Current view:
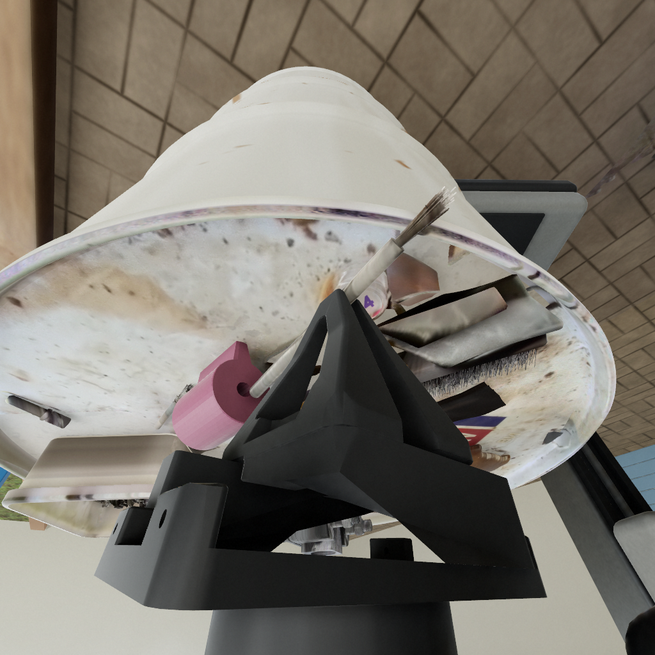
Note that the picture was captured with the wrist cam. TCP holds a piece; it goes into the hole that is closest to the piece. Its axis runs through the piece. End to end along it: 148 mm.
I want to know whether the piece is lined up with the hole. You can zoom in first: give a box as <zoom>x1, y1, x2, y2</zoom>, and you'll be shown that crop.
<zoom>200, 340, 300, 440</zoom>
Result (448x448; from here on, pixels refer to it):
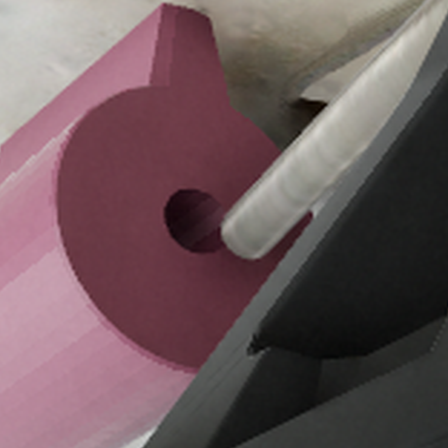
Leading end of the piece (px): (241,239)
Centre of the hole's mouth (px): (197,221)
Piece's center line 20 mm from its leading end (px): (321,160)
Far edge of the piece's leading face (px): (258,226)
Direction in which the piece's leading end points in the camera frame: [-0.63, 0.61, 0.48]
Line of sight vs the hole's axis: 41.9°
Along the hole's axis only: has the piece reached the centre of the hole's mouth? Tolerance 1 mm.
Yes
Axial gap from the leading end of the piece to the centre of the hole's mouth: 1 mm
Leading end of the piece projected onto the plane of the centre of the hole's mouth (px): (238,240)
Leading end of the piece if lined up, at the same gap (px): (200,219)
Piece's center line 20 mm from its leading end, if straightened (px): (333,175)
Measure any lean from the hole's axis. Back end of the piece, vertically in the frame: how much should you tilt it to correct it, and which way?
7.1°, down
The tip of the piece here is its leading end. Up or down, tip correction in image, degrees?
Up 7.1°
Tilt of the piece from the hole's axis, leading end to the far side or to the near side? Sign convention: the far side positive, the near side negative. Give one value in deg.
0.3
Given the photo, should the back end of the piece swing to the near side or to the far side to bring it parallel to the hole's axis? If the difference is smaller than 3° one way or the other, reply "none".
none
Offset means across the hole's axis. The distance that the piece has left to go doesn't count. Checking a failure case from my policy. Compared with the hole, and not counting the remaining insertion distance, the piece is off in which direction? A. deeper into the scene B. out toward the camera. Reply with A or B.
A
